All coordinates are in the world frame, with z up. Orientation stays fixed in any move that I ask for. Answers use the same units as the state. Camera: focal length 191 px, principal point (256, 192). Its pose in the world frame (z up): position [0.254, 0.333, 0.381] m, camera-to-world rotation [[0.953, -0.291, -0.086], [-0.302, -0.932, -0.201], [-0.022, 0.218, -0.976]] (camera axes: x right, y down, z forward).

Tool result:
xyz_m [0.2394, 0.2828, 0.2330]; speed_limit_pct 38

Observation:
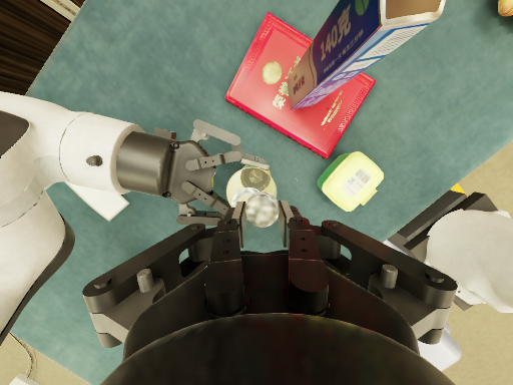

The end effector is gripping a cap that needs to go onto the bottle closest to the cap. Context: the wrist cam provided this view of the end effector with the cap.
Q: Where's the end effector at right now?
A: [0.2394, 0.2828, 0.2330]
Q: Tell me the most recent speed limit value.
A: 38%
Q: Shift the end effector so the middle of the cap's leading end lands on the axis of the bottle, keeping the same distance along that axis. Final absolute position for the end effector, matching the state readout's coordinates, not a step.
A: [0.2261, 0.2844, 0.2330]
